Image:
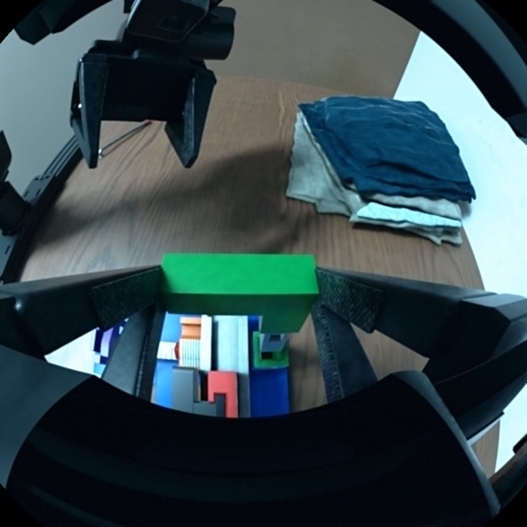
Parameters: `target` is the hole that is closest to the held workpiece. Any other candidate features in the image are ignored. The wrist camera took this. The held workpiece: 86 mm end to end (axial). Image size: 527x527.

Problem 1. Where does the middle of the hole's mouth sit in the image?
(270, 348)
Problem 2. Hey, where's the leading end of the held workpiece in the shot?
(269, 344)
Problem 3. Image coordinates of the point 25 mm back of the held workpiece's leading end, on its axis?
(273, 331)
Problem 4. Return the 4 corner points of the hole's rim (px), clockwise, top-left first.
(259, 338), (281, 337), (282, 359), (259, 360)
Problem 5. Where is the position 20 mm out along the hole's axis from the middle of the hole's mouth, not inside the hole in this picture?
(274, 345)
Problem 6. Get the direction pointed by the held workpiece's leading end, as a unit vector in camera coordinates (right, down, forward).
[-0.08, 0.60, 0.79]
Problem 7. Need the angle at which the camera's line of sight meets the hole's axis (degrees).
10
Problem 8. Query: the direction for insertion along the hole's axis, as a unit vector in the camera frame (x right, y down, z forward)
[-0.09, 0.46, 0.88]
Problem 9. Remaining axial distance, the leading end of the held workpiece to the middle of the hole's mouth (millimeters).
Can't tell exactly when looking along the axis: roughly 0 to 10 mm. A side view would help.
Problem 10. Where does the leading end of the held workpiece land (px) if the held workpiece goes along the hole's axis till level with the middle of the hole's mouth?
(268, 345)
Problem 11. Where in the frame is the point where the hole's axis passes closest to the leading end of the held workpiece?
(271, 347)
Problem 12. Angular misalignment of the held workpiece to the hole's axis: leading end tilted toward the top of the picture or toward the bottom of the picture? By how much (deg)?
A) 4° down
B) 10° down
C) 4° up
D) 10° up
B
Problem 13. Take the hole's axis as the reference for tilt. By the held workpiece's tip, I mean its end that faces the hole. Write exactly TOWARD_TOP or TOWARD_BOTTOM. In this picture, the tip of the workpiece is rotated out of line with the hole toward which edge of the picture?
TOWARD_BOTTOM
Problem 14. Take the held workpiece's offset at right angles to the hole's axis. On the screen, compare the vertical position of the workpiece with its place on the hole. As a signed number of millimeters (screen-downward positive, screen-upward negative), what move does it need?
+3 mm
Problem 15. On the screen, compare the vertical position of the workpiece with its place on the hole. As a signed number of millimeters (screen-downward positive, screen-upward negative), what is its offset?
-3 mm
